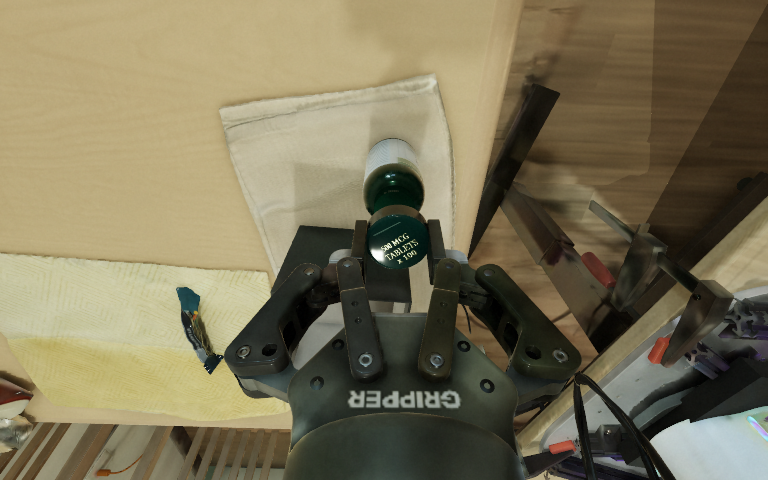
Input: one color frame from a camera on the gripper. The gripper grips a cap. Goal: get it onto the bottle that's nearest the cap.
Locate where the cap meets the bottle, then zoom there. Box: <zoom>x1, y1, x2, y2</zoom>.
<zoom>340, 160, 450, 270</zoom>
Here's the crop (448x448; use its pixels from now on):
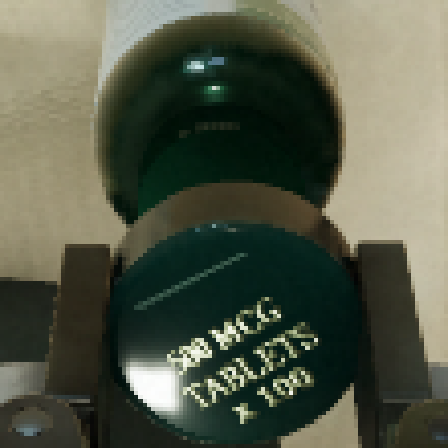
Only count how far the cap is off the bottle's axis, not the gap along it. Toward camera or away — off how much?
2.8 mm toward the camera.
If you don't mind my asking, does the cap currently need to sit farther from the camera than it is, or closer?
farther
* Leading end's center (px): (232,294)
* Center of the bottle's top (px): (221,206)
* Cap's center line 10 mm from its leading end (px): (234,328)
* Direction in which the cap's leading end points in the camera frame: [0.01, -0.54, 0.84]
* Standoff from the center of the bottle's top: 35.0 mm
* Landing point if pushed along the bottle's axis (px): (227,191)
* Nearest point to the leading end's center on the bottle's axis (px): (226,310)
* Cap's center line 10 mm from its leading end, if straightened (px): (234,329)
